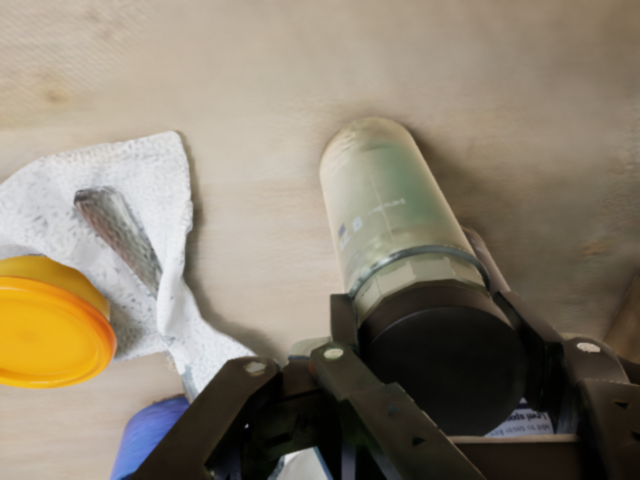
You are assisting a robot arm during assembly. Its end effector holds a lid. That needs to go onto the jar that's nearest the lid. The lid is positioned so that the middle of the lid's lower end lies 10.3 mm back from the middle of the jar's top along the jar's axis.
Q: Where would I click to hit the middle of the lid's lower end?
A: (431, 357)

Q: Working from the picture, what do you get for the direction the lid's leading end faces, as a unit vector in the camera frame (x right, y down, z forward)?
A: [-0.02, -0.39, 0.92]

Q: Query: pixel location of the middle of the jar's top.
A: (426, 325)

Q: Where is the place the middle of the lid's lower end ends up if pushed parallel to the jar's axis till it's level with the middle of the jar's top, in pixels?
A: (422, 331)

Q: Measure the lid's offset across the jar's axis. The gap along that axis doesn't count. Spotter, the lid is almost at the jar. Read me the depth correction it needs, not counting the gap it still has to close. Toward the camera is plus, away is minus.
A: +2 mm

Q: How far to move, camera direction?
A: 2 mm toward the camera.

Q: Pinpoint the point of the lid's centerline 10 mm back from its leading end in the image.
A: (439, 378)

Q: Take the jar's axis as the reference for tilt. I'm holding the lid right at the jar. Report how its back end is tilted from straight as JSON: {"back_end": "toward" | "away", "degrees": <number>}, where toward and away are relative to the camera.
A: {"back_end": "toward", "degrees": 18}

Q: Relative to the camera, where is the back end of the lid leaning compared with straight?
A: Toward the camera

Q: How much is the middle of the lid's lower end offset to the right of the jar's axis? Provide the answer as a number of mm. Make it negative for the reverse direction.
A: -2

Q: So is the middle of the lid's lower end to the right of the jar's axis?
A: no

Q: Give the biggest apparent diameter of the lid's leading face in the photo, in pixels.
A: 167

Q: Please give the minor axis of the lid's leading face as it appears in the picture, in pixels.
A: 135

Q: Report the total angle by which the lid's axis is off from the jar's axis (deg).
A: 18
